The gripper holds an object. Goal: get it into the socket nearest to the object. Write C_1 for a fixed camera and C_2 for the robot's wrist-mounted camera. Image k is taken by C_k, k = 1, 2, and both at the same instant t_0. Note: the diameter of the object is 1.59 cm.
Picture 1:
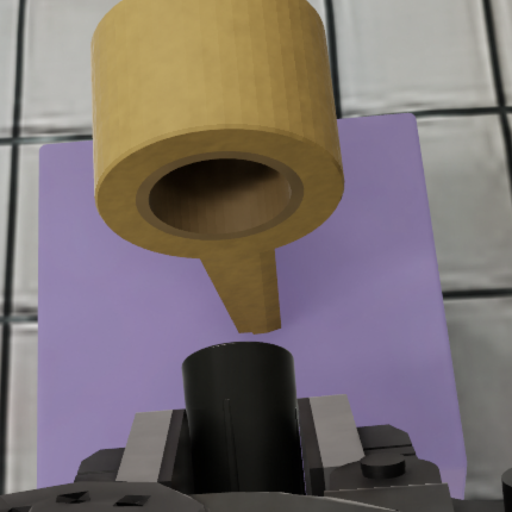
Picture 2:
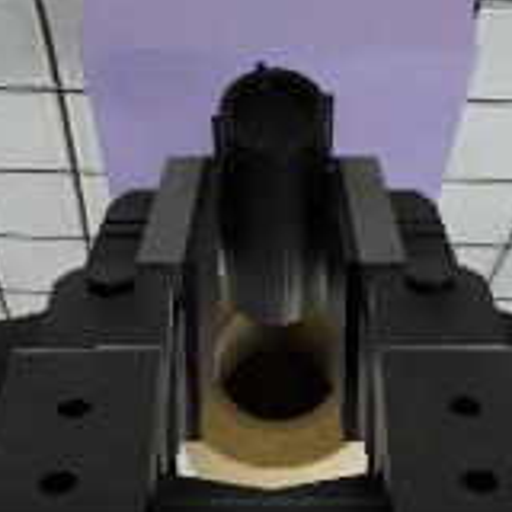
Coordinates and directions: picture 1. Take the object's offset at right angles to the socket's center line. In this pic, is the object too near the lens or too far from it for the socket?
Too far
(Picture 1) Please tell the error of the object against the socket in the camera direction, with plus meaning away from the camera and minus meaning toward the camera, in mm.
+3 mm
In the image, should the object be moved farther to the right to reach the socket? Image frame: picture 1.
No
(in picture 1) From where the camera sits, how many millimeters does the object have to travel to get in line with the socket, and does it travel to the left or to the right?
1 mm, to the left
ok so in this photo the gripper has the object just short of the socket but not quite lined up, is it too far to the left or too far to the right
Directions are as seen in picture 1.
too far to the right
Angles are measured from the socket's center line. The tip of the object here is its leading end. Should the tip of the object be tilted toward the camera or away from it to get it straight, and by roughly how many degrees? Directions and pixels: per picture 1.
Away from the camera, 5°
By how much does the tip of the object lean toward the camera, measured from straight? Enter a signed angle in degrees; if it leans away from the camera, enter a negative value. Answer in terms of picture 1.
5°
